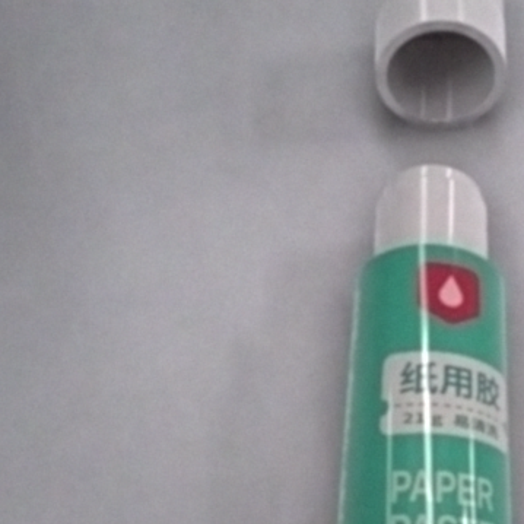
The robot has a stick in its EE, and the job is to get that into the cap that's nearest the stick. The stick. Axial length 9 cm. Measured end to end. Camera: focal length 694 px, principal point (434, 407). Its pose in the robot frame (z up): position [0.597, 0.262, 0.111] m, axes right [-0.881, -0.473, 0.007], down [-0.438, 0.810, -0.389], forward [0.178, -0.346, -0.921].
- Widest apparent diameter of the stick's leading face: 98 px
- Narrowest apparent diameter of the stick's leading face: 67 px
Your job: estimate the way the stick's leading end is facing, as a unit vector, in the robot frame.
[0.46, -0.89, -0.02]
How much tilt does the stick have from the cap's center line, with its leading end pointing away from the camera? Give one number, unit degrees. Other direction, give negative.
1.4
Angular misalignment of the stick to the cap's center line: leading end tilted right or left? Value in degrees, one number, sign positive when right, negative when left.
1.4
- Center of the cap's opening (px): (440, 78)
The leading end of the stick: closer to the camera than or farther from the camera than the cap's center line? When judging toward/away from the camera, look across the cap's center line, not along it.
Farther
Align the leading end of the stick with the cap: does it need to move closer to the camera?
Yes
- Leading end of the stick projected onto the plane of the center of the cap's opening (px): (431, 89)
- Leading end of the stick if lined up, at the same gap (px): (442, 190)
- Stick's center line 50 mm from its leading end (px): (426, 461)
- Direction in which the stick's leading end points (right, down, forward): [0.02, -0.91, 0.41]
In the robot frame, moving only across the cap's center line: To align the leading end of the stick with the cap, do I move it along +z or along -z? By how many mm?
+z, 2.4 mm
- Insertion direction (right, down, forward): [-0.01, -0.92, 0.39]
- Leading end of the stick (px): (432, 199)
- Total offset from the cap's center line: 3.1 mm
